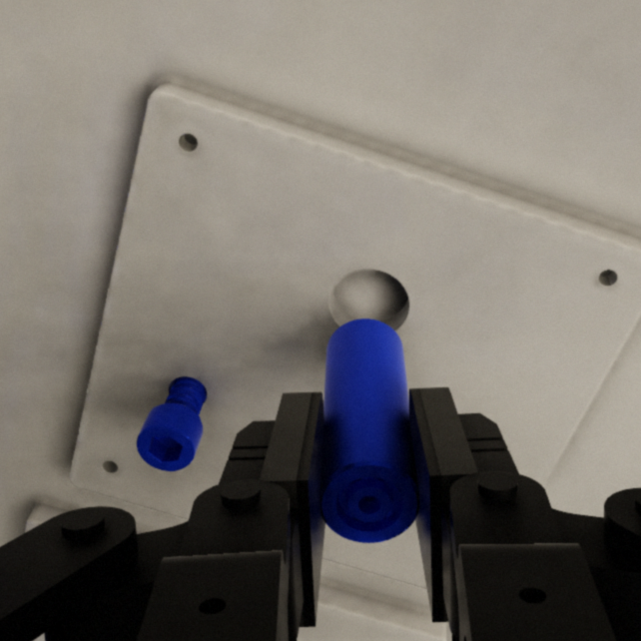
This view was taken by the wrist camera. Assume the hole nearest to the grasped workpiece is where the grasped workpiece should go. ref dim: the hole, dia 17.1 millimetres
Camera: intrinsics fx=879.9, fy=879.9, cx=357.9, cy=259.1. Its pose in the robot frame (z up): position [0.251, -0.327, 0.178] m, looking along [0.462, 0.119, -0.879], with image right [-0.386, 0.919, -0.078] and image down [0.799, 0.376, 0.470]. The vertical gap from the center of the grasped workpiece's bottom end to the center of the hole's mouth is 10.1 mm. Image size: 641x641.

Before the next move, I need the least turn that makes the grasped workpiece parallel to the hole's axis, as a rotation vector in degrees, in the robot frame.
[3, 6, 0]

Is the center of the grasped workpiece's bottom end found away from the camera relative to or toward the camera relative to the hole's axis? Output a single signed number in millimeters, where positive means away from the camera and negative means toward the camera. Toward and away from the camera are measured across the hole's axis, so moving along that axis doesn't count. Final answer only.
5

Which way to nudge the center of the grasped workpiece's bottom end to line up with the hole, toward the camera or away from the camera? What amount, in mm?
toward, 5 mm

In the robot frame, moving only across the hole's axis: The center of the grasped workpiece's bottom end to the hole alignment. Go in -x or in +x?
-x

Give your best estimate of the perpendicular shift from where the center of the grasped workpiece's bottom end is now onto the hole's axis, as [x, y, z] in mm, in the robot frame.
[-5.1, -2.0, 0.0]

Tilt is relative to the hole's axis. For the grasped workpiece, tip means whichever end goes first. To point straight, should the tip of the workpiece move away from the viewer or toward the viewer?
toward

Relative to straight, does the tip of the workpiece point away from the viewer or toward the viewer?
away

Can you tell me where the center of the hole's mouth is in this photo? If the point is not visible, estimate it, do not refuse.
(368, 304)

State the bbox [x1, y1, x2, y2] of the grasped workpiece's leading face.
[326, 317, 403, 385]

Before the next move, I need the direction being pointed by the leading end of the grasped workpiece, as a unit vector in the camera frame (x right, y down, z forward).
[-0.01, -0.39, 0.92]

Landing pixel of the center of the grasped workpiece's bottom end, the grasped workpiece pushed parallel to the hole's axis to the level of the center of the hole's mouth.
(368, 326)

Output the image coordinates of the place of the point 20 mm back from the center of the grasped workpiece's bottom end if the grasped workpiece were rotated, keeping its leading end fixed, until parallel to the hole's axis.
(357, 411)
